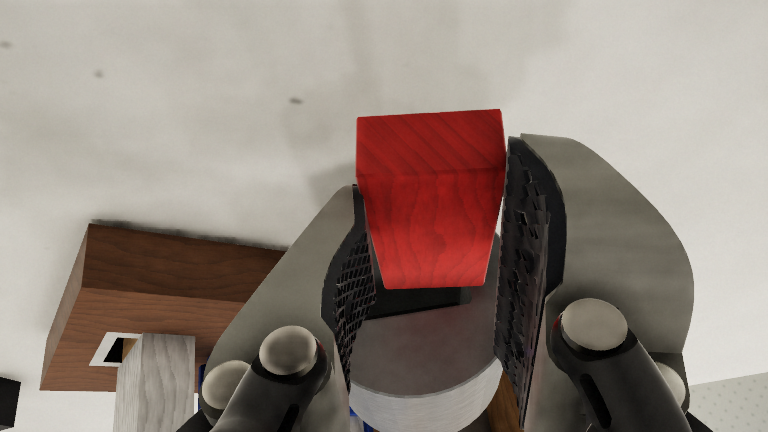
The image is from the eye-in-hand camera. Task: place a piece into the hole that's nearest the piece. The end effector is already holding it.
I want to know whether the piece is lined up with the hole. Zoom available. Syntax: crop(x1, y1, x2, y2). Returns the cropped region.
crop(320, 100, 600, 380)
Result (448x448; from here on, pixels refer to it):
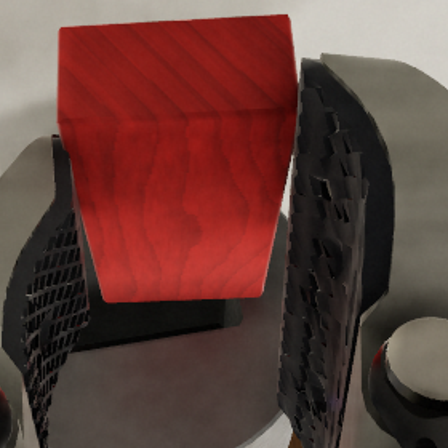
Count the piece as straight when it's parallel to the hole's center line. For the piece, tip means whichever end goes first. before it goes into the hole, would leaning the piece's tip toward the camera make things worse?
no
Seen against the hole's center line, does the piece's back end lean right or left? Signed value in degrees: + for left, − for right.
0
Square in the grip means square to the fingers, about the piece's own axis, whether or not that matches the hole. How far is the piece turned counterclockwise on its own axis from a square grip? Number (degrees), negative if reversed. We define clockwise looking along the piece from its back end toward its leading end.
2
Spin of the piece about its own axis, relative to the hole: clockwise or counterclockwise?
clockwise
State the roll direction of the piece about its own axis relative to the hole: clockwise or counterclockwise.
clockwise
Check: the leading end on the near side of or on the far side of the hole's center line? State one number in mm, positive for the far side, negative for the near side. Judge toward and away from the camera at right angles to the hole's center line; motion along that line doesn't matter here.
1
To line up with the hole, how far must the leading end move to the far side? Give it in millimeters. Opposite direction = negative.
-1
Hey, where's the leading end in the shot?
(182, 288)
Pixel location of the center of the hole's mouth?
(143, 299)
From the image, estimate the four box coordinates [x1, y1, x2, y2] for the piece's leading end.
[103, 271, 261, 304]
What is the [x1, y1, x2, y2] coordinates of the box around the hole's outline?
[45, 245, 245, 355]
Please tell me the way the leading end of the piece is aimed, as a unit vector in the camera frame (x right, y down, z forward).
[0.08, 0.47, 0.88]
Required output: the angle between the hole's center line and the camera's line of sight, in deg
23
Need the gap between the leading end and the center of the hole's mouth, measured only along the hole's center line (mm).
1
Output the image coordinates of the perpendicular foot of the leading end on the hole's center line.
(142, 298)
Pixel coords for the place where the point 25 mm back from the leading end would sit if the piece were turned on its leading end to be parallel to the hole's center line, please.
(179, 222)
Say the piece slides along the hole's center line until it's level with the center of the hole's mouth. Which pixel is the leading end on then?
(182, 289)
